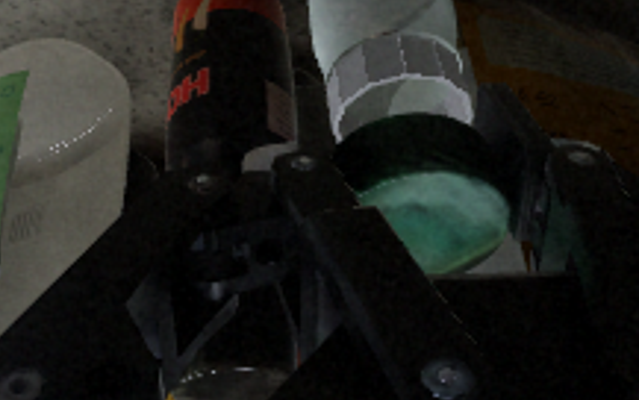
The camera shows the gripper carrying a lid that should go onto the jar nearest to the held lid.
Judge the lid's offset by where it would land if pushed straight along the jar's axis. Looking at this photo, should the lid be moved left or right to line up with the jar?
It should be moved right.
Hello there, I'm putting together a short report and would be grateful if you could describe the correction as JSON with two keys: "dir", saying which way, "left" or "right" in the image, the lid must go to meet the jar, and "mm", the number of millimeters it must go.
{"dir": "right", "mm": 1.7}
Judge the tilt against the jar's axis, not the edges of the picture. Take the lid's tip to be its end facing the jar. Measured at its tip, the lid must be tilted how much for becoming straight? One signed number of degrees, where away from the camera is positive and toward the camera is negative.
-7°
